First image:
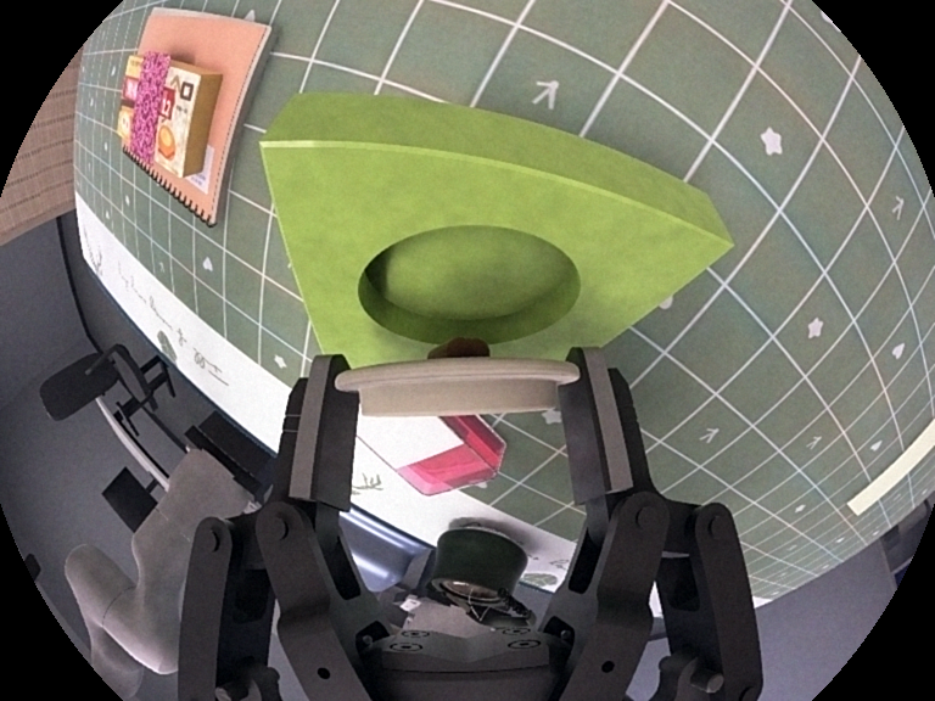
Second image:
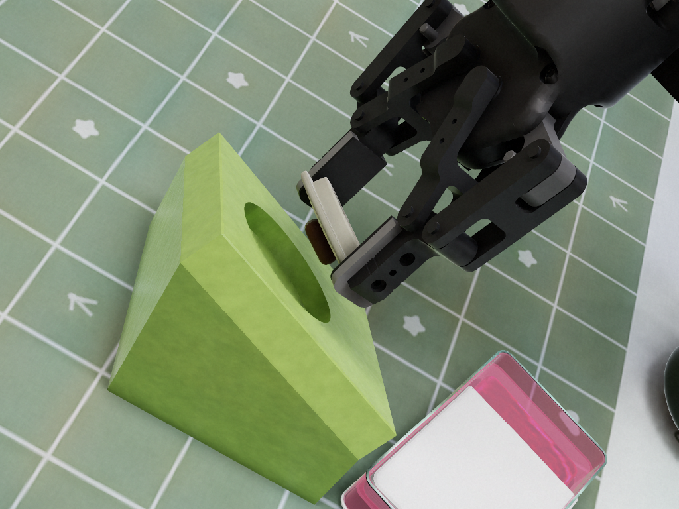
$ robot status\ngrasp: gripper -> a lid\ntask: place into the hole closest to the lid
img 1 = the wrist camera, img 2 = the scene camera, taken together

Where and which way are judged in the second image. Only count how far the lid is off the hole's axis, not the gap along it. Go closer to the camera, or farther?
Farther.

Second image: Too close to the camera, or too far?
Too close.

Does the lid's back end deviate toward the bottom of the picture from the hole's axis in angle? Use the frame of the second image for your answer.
yes
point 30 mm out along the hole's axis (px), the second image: (344, 223)
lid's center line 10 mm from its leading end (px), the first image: (457, 382)

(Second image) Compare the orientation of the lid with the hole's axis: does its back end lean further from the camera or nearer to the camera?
further

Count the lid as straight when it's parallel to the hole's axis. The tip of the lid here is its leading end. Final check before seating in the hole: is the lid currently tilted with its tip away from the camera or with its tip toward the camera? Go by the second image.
It is tilted with its tip 8.3° toward the camera.
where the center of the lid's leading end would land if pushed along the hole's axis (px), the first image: (455, 297)
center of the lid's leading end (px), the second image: (312, 245)
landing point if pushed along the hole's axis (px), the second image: (286, 263)
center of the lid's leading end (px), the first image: (456, 343)
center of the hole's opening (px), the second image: (288, 262)
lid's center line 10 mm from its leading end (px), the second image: (333, 235)
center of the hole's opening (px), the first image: (469, 302)

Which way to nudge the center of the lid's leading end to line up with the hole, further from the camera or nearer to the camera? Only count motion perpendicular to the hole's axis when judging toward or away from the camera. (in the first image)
further
